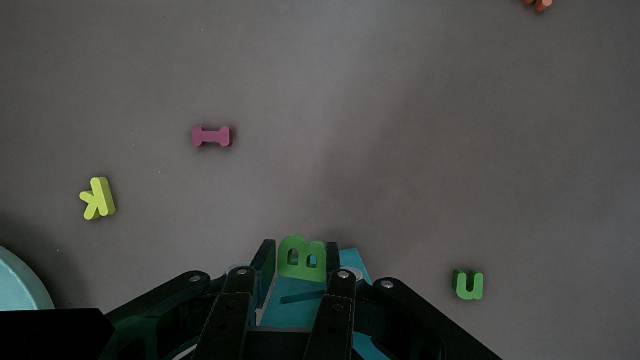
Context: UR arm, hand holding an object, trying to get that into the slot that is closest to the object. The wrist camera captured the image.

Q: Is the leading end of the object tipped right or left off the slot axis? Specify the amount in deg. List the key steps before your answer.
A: Leading end at (302, 277)
20 mm back along its center line: (304, 244)
If it were straight, that would be at (296, 245)
The difference has a component of 8.5 px right
At about 1.65 px/mm, that's 8.5 / 1.65 = 5.2 mm
Its tail end leans asin(5.2 / 20) = 15° that way, so its leading end points left
Answer: 15 deg left
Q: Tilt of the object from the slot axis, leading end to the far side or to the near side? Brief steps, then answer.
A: If it were straight, the object would be seen about 67° from end-on
It's seen about 71° from end-on
Its tail end leans 71 - 67 = 4° to the far side, so its leading end points to the near side
Answer: near side
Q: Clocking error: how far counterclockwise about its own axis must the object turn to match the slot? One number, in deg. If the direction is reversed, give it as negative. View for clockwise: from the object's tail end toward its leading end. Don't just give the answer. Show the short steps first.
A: Across its leading end, its midline runs from (279, 273) to (326, 280)
Matched to the slot, that would run from (278, 275) to (326, 278)
So it's rolled about 13° clockwise
Answer: 13
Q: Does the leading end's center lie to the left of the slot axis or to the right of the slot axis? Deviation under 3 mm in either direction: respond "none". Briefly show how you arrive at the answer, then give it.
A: Leading end at (302, 277), slot at (305, 296)
Gap along the axis ≈ 13.2 mm
Pushed straight in, it lands at (306, 297)
Its miss has a component of 0.9 px right
Scale that way ≈ 1.64 px/mm
Offset = 0.9 / 1.64 = 0.5 mm
Answer: none
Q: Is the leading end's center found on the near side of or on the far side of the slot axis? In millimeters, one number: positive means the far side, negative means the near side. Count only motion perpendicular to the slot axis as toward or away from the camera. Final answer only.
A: -1.7
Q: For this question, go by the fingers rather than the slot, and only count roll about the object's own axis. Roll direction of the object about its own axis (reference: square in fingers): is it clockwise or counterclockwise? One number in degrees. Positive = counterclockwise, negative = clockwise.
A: -13
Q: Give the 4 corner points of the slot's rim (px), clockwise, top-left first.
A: (280, 297), (330, 288), (330, 295), (278, 304)
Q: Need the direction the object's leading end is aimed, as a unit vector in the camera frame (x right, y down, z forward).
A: [-0.07, 1.00, -0.03]
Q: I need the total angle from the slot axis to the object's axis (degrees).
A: 15
